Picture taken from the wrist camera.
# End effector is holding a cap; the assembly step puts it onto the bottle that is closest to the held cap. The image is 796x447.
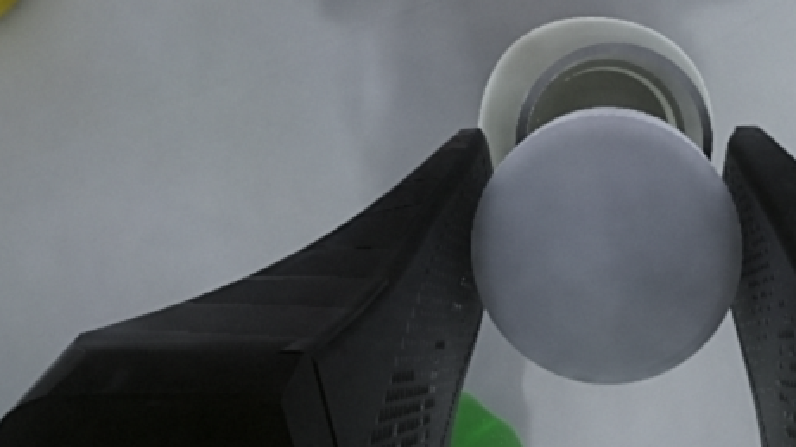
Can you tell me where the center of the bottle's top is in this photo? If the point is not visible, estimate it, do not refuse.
(614,141)

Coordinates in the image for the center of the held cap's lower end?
(607,227)

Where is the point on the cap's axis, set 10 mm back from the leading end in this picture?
(606,240)

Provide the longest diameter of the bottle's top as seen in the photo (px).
200

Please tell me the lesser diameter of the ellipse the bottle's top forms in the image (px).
196

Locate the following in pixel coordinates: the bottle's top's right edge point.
(713,141)

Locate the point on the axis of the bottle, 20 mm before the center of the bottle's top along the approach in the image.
(629,146)

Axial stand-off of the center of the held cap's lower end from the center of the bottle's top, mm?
Unclear from nearly end-on: probably 0 to 14 mm. A side view would help.

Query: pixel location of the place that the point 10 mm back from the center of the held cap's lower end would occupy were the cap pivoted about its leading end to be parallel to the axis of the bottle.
(613,237)

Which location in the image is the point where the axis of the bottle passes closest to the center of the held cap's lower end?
(617,142)

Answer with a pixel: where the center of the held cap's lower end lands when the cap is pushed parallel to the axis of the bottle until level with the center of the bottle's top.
(605,223)

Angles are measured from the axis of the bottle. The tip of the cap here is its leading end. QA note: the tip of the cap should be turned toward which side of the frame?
Left

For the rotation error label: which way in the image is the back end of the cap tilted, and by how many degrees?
Left, 6°

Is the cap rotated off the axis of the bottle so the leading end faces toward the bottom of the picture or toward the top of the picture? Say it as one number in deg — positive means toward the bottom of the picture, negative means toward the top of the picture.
-3

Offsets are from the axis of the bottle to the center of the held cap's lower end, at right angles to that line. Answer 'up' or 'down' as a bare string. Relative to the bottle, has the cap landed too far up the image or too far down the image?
down

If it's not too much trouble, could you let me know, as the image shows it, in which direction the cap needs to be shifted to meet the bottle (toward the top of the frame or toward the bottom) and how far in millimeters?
Toward the top of the frame, 13.8 mm
